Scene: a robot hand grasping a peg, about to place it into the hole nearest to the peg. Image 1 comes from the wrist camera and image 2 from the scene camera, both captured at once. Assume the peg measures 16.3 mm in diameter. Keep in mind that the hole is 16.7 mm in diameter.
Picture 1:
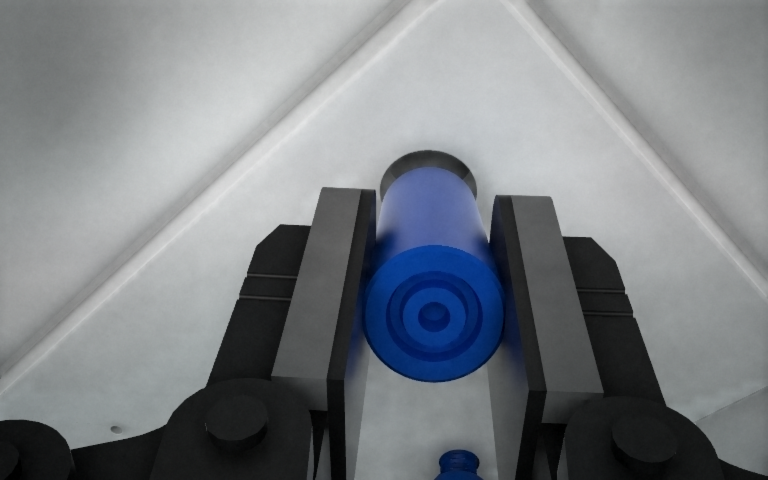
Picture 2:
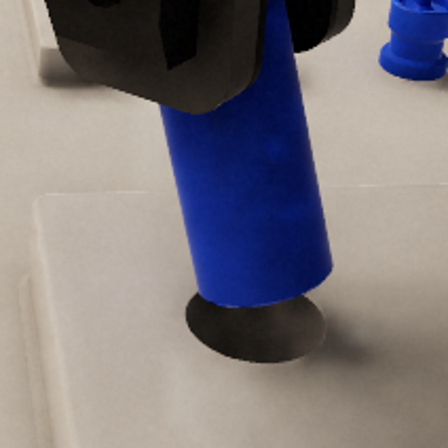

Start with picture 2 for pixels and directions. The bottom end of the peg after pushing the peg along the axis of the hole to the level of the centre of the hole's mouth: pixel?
[260, 319]

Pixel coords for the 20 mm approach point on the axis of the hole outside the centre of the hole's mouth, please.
[275, 171]

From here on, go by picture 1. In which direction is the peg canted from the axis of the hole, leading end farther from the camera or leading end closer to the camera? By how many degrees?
Farther, 20°

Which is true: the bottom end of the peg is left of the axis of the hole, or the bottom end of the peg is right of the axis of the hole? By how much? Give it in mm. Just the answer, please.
Right, 0.2 mm

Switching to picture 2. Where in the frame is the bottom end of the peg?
[266, 279]

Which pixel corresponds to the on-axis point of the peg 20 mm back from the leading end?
[234, 118]

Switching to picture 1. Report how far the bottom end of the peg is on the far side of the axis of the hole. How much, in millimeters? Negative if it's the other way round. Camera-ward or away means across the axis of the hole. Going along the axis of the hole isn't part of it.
0.5

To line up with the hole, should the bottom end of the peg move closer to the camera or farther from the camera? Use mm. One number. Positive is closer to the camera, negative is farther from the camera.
0.5

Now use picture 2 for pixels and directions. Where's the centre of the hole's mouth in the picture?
[256, 318]

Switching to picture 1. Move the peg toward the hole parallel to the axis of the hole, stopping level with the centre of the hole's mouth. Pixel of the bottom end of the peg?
[429, 195]

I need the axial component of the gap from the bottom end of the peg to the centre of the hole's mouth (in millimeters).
5.7 mm

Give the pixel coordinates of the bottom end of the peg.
[428, 213]

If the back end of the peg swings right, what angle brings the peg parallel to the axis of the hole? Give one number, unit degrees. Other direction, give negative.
-1

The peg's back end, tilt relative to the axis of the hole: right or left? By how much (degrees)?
Right, 1°

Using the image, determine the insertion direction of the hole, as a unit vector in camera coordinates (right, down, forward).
[0.06, -0.58, 0.81]

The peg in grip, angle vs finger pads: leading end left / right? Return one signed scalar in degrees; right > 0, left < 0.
0

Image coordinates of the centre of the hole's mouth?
[428, 193]
